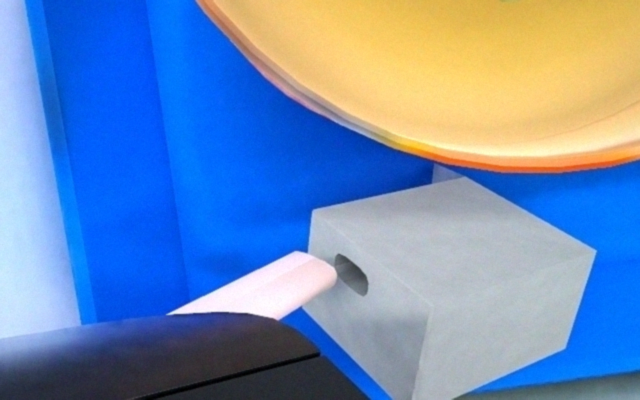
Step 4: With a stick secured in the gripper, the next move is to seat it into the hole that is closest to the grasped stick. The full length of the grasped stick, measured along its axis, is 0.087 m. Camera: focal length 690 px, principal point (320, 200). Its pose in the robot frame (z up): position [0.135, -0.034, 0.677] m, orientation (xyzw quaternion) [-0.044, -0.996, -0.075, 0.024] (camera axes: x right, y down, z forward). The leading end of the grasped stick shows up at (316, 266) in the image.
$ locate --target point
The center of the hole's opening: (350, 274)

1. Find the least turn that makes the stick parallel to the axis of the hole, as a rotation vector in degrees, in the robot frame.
[0, 27, 0]
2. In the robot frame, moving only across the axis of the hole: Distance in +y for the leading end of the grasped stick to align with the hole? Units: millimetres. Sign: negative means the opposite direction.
+3
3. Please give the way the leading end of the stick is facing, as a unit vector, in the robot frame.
[-0.54, -0.02, -0.84]
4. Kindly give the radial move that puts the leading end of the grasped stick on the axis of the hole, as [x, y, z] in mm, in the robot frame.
[-0.7, 3.4, 1.1]
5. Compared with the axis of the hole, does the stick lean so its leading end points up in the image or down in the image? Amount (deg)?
8° up
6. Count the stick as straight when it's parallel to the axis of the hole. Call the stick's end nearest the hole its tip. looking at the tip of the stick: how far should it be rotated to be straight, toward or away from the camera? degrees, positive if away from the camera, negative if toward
-26°
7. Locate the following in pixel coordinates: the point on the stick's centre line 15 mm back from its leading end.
(279, 287)
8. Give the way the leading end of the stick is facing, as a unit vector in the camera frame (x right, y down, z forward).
[0.49, -0.19, 0.85]
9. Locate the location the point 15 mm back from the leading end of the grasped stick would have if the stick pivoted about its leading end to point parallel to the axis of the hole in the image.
(256, 283)
